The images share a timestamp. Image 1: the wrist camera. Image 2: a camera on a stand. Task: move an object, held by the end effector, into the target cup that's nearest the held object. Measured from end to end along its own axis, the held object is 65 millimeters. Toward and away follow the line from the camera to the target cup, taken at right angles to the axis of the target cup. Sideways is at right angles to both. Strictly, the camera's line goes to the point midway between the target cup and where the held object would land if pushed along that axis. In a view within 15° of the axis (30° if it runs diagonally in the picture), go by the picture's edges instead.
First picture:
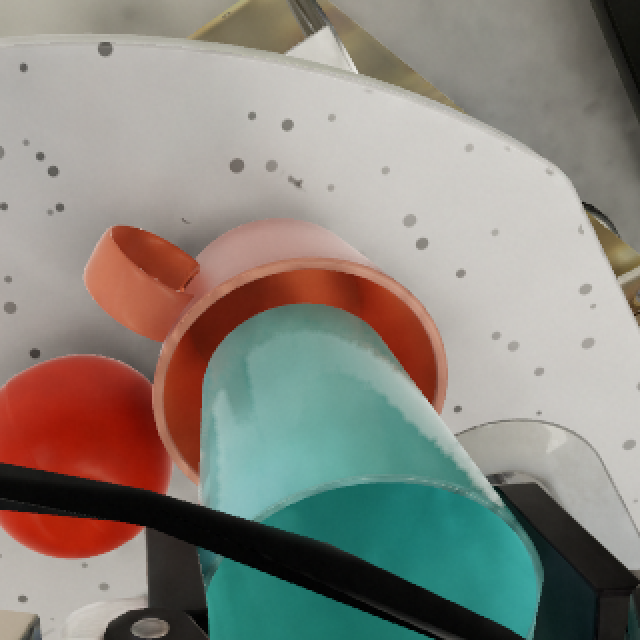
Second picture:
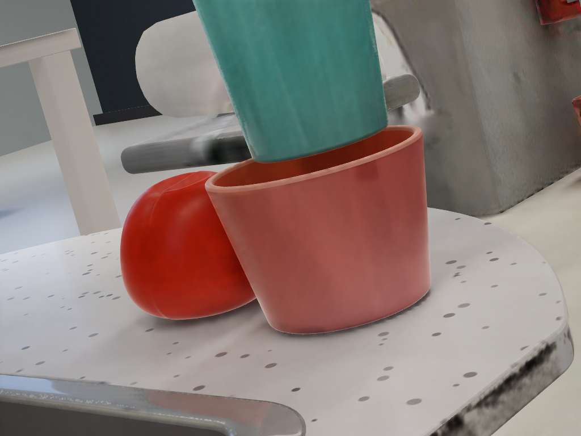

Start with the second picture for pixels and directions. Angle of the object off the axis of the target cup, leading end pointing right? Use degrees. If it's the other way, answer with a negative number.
1

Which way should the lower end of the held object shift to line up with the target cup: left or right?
left

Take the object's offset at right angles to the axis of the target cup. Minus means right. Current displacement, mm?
-3.1 mm

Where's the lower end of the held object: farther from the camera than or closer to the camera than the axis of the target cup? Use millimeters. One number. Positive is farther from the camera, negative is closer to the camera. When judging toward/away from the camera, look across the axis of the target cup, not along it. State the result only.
1.9

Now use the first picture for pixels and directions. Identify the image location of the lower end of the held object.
(297, 386)

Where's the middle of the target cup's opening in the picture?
(299, 396)

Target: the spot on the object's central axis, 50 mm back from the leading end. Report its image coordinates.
(345, 549)

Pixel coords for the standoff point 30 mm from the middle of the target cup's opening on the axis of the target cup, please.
(326, 482)

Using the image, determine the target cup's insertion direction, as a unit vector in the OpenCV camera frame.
[0.00, -0.51, 0.86]

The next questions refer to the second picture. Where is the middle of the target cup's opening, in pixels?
(312, 154)

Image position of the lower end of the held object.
(321, 143)

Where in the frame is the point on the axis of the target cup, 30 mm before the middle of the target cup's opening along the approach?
(283, 42)

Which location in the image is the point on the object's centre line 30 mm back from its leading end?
(291, 31)

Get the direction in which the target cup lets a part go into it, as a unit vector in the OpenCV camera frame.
[0.25, 0.95, 0.20]

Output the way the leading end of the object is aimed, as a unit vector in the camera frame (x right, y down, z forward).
[0.26, 0.95, 0.19]

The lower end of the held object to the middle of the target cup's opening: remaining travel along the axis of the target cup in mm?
2.0 mm

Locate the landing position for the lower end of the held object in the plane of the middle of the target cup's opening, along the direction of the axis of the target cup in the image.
(323, 151)

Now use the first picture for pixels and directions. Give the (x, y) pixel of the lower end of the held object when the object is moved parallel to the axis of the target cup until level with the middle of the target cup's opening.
(295, 381)
